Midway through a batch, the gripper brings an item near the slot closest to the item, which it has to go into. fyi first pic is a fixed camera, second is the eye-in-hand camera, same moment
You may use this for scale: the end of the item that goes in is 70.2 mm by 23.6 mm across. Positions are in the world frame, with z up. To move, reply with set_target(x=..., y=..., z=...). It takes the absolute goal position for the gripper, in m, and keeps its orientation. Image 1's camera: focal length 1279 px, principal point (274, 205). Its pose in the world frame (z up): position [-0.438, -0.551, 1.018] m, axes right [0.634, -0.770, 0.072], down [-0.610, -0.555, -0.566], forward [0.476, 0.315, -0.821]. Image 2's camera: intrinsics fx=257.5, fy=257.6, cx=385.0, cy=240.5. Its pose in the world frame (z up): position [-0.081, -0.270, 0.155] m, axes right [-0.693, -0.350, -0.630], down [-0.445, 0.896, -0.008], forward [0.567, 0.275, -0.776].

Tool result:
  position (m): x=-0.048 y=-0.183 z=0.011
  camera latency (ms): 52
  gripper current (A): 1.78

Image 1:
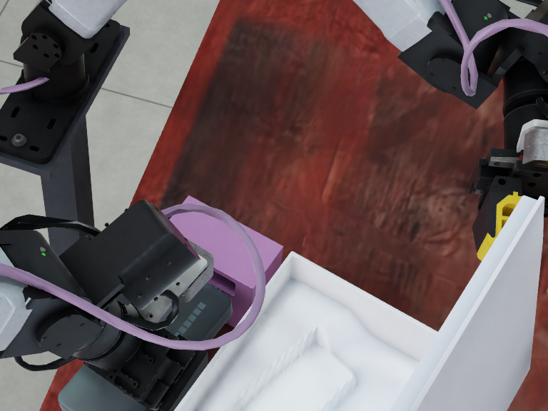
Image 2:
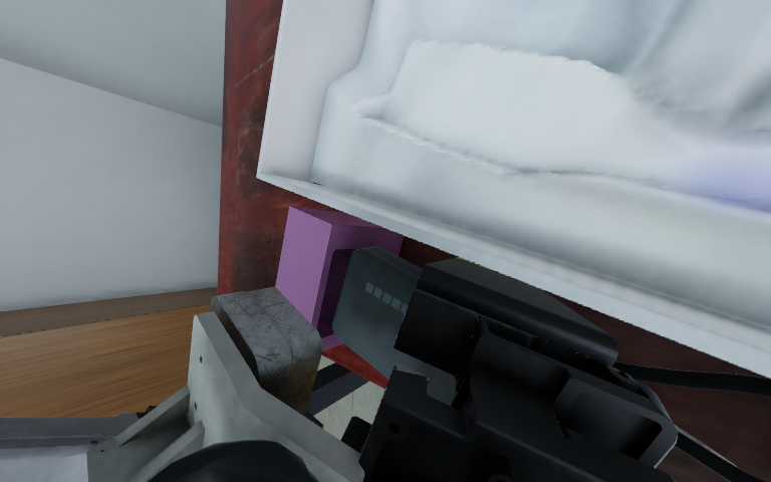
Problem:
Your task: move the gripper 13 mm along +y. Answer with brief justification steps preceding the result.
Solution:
Now at x=-0.048 y=-0.183 z=0.011
Move by x=0.000 y=0.013 z=0.000
x: -0.048 + 0.000 = -0.048
y: -0.183 + 0.013 = -0.170
z: 0.011 + 0.000 = 0.011
Answer: set_target(x=-0.048, y=-0.170, z=0.011)
